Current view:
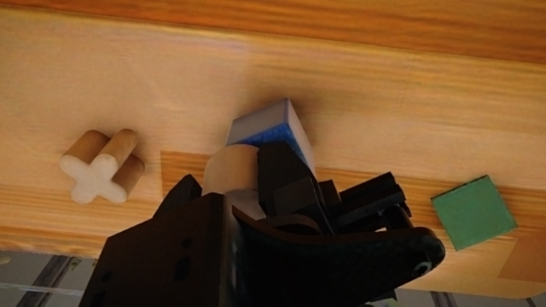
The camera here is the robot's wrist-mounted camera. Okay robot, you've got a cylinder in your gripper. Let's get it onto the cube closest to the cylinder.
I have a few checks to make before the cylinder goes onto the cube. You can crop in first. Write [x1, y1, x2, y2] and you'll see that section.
[130, 40, 380, 290]
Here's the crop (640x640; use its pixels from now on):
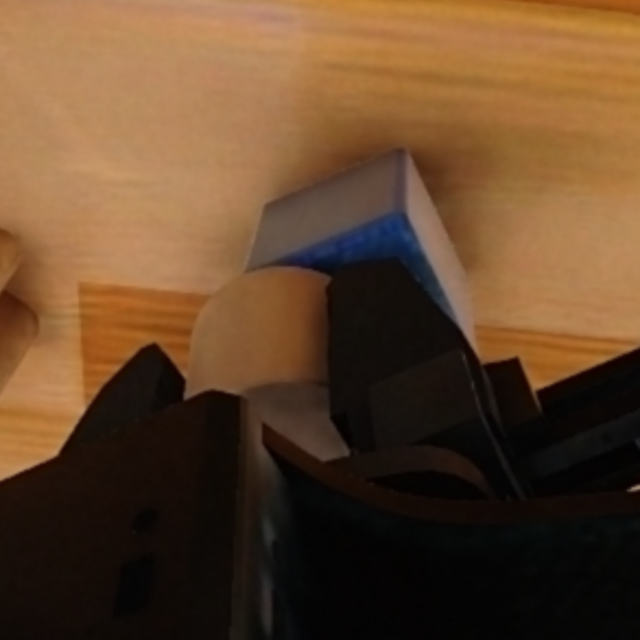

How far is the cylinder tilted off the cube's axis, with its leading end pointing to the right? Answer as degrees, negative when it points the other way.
-7

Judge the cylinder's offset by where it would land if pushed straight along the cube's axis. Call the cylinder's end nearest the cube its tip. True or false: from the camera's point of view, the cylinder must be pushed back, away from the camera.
False

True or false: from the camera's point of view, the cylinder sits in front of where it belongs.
False

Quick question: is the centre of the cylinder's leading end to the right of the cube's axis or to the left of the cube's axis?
Left

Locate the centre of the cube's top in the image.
[360, 327]

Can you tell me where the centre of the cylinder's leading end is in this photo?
[284, 345]

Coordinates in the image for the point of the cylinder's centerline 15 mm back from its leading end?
[285, 401]

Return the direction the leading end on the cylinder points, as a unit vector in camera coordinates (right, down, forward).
[-0.08, -0.50, 0.86]

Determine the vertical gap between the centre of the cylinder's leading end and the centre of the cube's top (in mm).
2

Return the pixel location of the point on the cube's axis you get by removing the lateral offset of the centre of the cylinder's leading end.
[359, 336]

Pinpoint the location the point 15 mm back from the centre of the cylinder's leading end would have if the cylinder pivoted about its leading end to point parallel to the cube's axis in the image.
[272, 401]

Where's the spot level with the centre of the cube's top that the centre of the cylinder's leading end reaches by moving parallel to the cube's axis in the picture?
[286, 336]

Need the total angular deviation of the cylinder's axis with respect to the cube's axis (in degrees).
7
